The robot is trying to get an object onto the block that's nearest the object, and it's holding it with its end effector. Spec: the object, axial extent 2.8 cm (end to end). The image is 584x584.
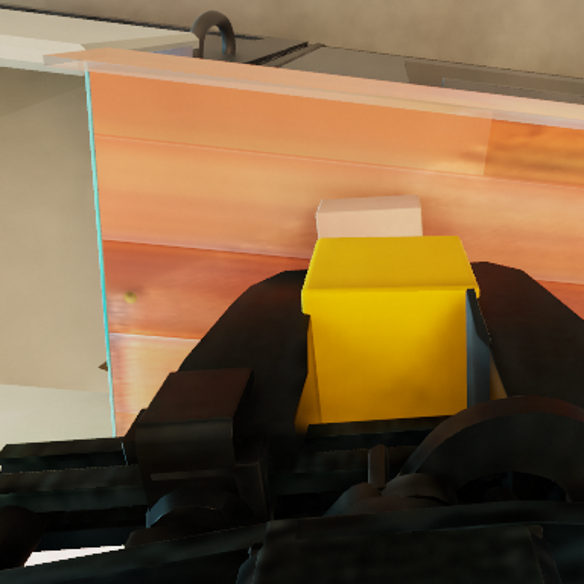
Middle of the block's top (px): (372, 260)
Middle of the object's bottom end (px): (390, 300)
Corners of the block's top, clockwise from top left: (314, 213), (421, 207), (426, 303), (325, 309)
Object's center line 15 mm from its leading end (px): (391, 333)
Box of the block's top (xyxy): [314, 207, 426, 309]
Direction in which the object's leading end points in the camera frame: [-0.07, -0.36, 0.93]
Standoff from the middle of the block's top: 45.4 mm
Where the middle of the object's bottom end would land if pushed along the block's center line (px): (390, 231)
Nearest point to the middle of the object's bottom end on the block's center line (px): (365, 337)
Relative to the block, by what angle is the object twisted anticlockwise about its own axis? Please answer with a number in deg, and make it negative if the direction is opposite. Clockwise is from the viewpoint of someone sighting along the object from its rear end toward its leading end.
-3
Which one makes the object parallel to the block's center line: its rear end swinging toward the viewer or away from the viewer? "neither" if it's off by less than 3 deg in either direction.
neither
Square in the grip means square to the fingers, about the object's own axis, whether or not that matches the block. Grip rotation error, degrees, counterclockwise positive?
-2°
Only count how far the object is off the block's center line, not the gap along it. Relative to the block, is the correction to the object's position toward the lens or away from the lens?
Away from the lens
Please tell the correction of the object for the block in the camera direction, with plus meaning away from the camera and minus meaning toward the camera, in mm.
+8.7 mm
